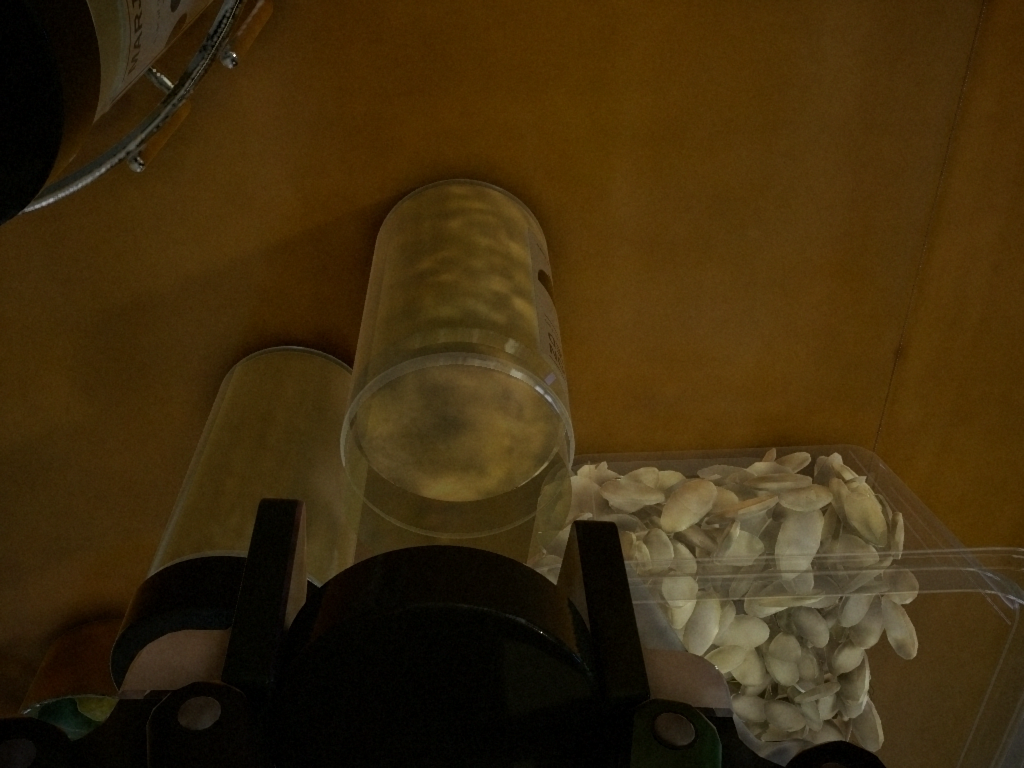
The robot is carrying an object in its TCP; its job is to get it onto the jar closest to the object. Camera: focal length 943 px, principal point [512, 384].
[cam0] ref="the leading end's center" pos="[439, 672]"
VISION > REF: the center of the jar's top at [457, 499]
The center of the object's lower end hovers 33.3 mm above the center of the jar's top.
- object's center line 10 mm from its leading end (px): [438, 725]
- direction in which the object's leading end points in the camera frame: [-0.05, -0.43, 0.90]
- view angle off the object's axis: 42.7°
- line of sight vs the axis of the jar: 42.6°
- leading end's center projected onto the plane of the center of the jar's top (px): [446, 511]
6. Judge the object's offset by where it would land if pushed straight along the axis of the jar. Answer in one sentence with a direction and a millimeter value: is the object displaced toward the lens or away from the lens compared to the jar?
It is displaced 2.8 mm away from the lens.
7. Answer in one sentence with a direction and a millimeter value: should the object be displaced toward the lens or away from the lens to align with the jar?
It should be displaced 2.8 mm toward the lens.
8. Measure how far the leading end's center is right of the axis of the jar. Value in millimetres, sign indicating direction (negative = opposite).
-1.7
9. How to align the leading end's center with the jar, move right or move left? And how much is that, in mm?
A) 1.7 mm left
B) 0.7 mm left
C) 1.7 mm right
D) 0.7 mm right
C
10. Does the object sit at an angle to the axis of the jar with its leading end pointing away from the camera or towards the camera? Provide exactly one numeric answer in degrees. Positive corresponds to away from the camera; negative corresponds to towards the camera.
+9.9
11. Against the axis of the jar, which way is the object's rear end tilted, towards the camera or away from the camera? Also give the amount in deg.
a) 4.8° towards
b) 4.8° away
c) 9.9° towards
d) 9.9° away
c
